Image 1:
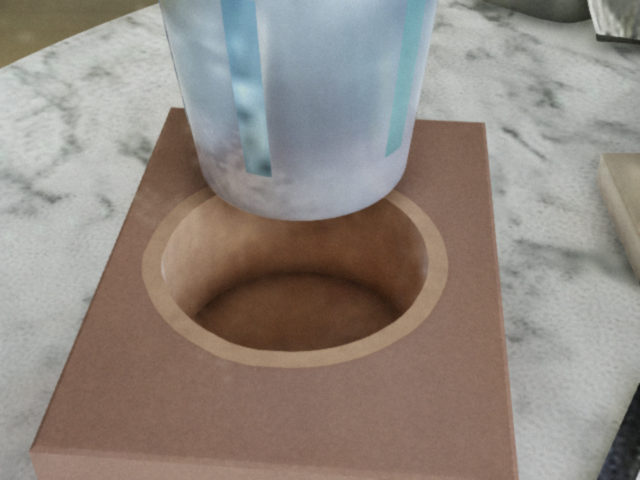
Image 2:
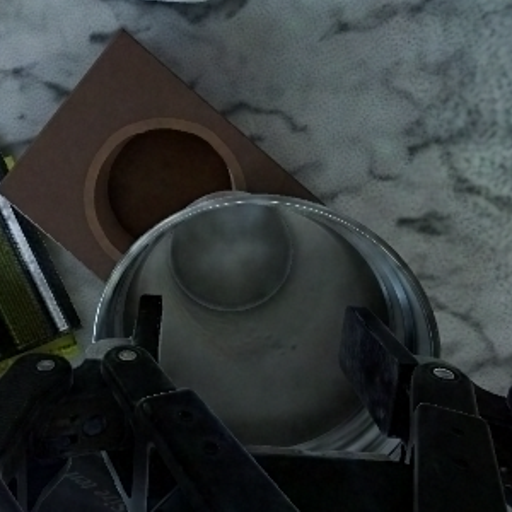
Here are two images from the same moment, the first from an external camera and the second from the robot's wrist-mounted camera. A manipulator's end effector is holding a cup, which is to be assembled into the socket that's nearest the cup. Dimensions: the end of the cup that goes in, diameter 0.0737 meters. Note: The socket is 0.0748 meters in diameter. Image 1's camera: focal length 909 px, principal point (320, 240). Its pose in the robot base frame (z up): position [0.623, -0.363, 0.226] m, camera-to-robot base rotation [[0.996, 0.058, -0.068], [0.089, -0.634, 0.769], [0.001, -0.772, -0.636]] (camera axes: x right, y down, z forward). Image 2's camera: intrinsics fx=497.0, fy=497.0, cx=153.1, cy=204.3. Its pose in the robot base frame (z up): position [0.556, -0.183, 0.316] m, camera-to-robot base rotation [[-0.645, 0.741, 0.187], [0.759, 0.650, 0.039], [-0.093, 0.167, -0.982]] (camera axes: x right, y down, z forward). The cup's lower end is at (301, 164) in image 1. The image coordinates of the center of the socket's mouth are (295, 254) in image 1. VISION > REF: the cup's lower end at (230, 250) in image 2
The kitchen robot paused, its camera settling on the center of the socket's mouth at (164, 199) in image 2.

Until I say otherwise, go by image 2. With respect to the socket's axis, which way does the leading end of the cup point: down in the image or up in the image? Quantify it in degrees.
0°
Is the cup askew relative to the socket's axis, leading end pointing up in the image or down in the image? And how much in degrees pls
0°
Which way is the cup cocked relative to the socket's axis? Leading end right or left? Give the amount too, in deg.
Left, 1°
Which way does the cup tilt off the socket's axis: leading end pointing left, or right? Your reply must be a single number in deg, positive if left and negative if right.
1
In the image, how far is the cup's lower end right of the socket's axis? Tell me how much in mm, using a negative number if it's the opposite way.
34.9
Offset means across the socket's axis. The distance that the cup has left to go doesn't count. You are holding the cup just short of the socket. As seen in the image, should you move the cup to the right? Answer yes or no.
No
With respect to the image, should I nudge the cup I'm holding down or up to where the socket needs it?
up
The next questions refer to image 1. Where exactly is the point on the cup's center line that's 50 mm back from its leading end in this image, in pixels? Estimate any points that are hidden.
(299, 16)
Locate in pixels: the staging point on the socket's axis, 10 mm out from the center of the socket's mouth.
(294, 226)
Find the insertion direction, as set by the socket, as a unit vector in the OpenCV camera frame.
[0.00, 0.77, 0.64]
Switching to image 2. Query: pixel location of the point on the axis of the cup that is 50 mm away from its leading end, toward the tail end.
(239, 281)
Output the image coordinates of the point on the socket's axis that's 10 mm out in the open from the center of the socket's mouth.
(162, 202)
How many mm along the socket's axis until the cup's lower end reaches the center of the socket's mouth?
0.6 mm
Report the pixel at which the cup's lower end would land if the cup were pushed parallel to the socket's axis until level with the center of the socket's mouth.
(230, 250)
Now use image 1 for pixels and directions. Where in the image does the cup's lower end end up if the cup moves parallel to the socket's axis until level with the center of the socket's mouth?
(301, 165)
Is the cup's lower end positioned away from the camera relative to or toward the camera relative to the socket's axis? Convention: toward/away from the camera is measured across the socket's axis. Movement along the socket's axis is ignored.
Away
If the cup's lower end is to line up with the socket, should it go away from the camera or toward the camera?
Toward
